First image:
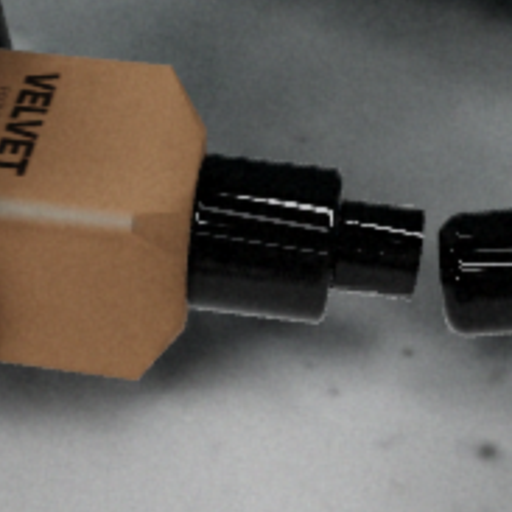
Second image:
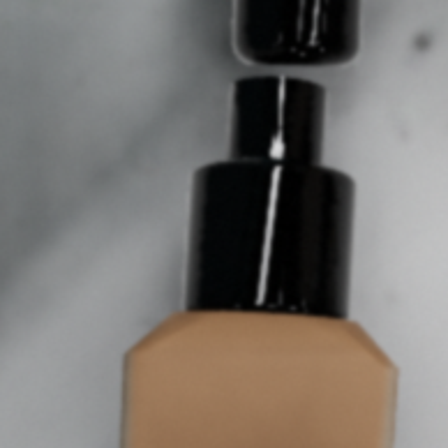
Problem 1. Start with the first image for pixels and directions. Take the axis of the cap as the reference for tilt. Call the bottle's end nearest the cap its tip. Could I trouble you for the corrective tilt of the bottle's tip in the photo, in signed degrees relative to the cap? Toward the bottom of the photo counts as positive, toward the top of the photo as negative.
-12°
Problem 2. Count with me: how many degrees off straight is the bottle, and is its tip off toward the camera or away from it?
11 degrees, away from the camera.
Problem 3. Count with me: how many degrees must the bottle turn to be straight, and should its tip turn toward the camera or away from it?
11 degrees, toward the camera.
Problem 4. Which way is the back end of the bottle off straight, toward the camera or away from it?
Toward the camera, by 11°.
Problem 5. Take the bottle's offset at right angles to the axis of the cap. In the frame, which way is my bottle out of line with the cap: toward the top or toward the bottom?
top
